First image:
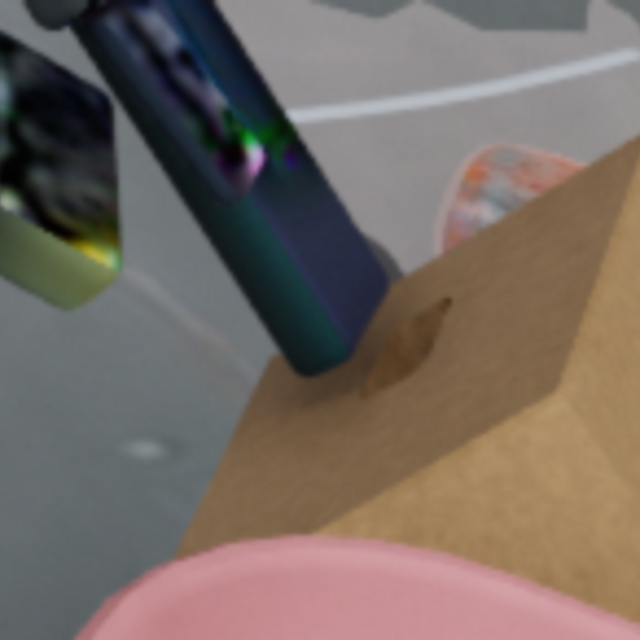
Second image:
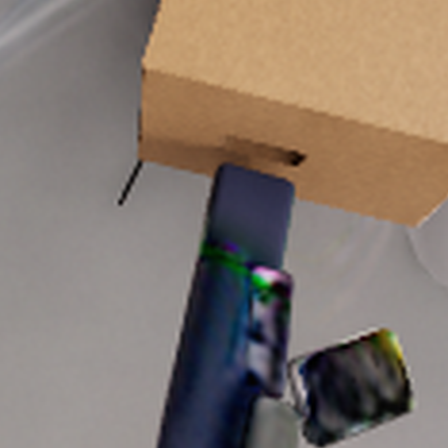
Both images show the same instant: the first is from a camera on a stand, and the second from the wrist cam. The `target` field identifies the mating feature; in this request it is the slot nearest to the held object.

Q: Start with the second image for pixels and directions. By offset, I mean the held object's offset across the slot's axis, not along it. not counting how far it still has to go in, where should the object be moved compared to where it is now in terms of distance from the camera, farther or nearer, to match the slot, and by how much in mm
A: nearer, 3.2 mm
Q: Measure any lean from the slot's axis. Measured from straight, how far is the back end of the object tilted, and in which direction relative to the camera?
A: 3.0°, toward the camera
